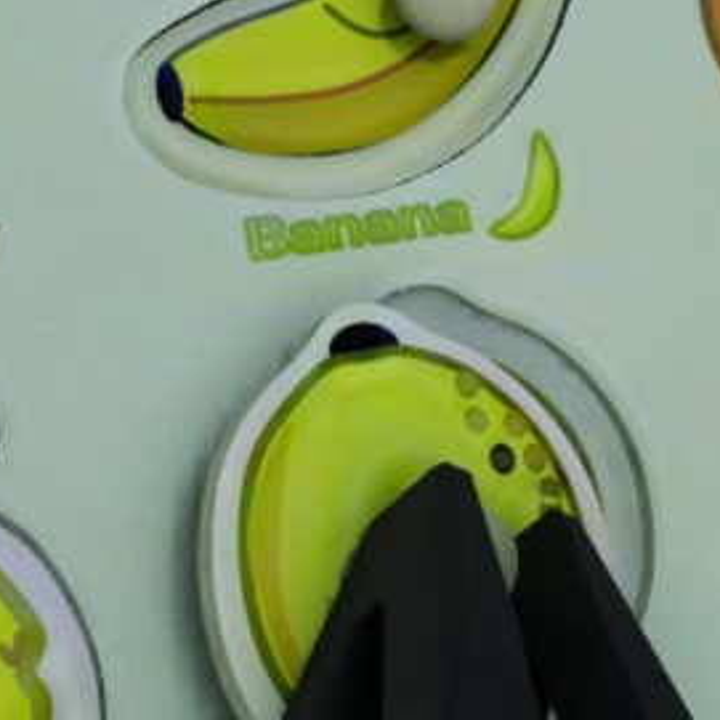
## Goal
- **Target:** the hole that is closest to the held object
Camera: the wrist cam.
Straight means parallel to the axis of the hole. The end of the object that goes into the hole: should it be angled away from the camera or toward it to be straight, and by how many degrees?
Away from the camera, 10.9°
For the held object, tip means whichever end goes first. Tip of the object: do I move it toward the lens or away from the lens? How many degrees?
Away from the lens, 10.9°
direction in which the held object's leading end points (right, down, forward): [-0.58, 0.28, 0.77]
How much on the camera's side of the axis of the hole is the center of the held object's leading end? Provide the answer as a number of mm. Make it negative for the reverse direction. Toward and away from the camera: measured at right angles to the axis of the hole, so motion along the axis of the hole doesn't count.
7.3
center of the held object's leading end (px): (412,571)
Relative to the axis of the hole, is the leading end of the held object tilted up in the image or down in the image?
down
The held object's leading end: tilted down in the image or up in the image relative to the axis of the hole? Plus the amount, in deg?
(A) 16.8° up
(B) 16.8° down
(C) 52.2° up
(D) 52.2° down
B
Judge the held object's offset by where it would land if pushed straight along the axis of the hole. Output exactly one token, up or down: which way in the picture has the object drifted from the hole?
down
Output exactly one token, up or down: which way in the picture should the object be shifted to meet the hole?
up
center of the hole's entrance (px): (458,536)
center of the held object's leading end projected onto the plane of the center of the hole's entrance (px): (388,563)
